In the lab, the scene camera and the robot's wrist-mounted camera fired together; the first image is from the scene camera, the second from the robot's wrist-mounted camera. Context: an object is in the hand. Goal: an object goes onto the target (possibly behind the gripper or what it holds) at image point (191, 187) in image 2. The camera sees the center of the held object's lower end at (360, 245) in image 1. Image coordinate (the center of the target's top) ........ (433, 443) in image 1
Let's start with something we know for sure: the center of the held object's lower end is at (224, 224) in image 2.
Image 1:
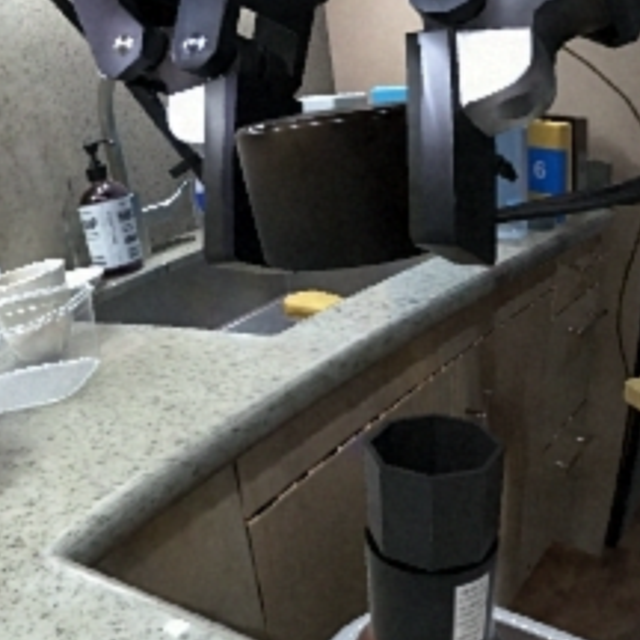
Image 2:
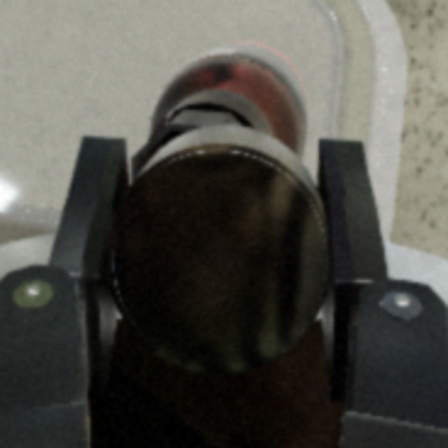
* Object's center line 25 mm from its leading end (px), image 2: (219, 261)

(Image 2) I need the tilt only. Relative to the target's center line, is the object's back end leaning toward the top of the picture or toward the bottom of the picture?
Up

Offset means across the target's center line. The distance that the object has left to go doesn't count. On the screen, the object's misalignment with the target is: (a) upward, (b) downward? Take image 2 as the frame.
(a) upward
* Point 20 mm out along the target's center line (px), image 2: (176, 209)
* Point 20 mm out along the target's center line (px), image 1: (432, 352)
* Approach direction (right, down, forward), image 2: [0.12, -0.01, 0.99]
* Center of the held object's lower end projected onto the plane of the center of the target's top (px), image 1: (374, 438)

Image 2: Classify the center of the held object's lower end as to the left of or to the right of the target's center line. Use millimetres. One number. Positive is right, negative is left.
11.8

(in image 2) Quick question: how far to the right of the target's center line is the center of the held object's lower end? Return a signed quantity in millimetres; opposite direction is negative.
11.8
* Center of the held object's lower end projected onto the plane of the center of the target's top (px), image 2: (245, 175)
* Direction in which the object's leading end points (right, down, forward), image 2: [0.04, 0.03, 1.00]
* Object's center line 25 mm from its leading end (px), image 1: (333, 114)
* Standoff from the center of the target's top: 40.9 mm
